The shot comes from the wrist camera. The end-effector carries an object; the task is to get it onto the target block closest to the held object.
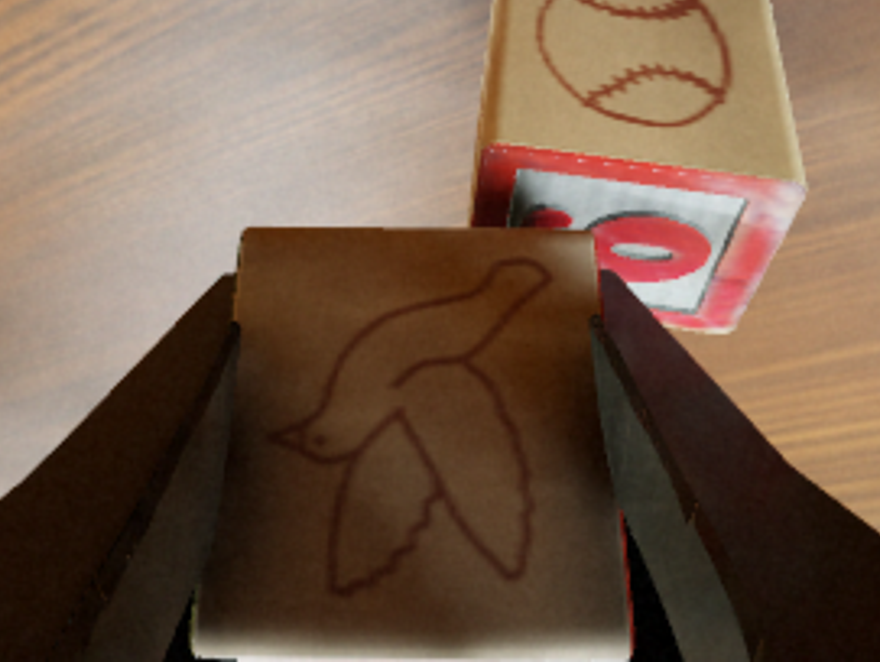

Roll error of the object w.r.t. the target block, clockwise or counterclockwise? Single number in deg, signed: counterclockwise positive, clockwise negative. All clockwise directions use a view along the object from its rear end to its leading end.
2
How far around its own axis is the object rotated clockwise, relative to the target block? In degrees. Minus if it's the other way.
-2
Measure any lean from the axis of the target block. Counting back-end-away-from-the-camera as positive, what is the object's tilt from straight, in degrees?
13 degrees
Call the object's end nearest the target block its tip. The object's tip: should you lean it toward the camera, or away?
away
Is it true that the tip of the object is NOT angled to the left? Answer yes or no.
no
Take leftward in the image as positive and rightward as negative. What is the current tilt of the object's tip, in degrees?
6°
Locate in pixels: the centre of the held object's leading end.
(419, 273)
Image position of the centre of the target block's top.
(618, 249)
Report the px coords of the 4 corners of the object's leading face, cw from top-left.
(240, 220), (596, 222), (560, 315), (281, 312)
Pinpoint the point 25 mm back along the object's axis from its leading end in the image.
(415, 587)
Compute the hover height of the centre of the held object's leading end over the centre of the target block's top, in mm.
5 mm
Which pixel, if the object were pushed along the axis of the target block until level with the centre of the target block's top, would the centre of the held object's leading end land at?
(426, 226)
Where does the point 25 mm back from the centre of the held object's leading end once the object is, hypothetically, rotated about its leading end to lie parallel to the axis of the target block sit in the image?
(379, 572)
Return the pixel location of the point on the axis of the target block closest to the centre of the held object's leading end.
(619, 298)
